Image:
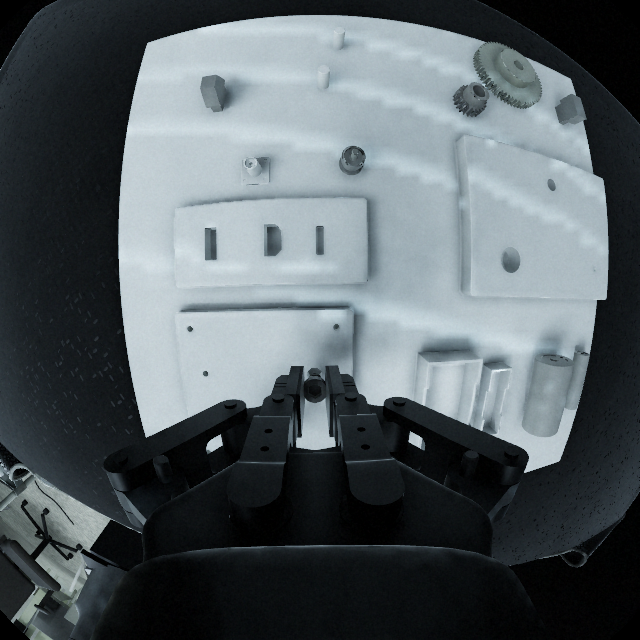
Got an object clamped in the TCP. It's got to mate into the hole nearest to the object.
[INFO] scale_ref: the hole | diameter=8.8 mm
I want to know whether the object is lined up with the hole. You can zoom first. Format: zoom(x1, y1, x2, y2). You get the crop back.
zoom(270, 340, 370, 440)
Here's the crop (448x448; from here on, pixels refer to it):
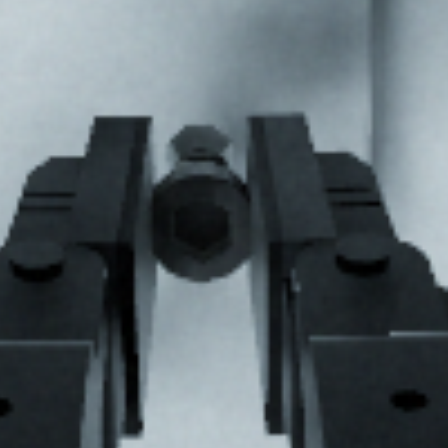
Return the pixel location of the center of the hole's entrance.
(199,156)
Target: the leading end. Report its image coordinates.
(201,178)
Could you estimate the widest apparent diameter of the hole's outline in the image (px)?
66
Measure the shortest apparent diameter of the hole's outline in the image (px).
61
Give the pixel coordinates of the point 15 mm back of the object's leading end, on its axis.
(201,203)
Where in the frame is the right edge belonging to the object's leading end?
(232,178)
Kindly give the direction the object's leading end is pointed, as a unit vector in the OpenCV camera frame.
[-0.02, -0.01, 1.00]
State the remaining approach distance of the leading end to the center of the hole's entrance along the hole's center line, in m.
0.0033 m
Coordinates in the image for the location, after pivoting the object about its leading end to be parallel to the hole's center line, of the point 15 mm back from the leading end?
(201,223)
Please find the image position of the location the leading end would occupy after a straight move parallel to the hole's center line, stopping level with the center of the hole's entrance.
(201,169)
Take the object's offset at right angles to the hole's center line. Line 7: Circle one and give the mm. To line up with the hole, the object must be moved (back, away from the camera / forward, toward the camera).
Forward, toward the camera, 2.0 mm
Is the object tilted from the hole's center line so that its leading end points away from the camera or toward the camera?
Away
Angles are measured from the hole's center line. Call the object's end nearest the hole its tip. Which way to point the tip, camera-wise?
Toward the camera.
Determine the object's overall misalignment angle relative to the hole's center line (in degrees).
10
